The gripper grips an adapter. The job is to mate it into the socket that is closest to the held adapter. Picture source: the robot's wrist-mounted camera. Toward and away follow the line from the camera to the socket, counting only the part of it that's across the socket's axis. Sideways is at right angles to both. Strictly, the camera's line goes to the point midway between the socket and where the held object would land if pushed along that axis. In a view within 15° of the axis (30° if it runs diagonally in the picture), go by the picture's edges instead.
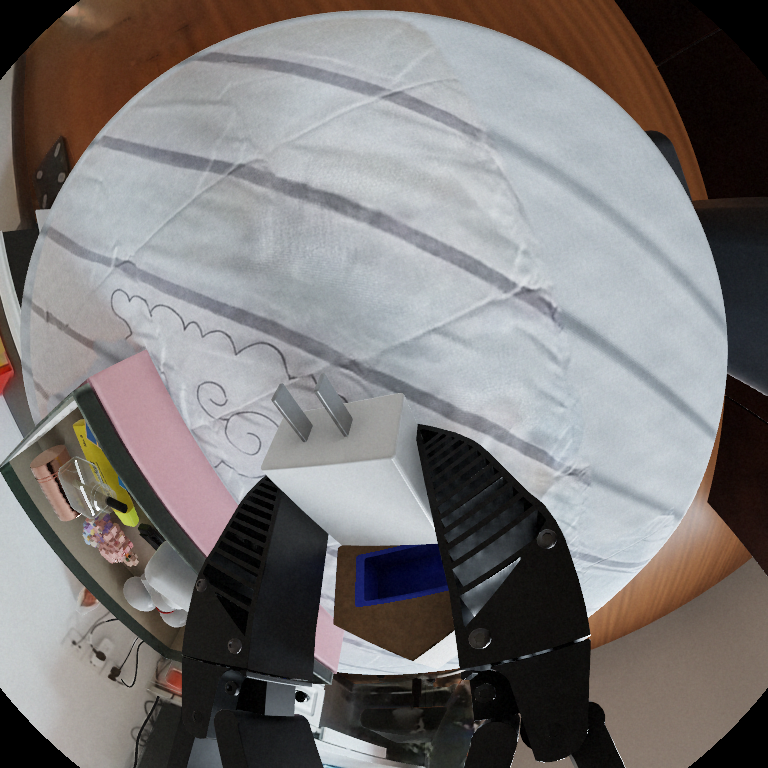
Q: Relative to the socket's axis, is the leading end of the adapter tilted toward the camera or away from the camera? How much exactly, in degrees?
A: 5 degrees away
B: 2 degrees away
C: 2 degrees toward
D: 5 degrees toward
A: A
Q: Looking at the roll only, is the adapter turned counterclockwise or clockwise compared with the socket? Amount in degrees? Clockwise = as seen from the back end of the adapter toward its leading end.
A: clockwise, 12 degrees
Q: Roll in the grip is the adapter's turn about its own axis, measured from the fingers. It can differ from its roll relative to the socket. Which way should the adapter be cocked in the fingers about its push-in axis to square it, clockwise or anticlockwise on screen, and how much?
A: anticlockwise, 10°
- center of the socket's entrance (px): (406,570)
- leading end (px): (394,519)
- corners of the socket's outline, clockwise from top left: (364,558), (447,538), (454,583), (364,601)
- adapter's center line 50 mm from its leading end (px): (322,423)
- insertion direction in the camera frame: [0.41, 0.76, 0.51]
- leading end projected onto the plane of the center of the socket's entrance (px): (424,557)
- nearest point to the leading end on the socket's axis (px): (371,536)
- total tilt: 5 degrees
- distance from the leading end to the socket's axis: 9 mm
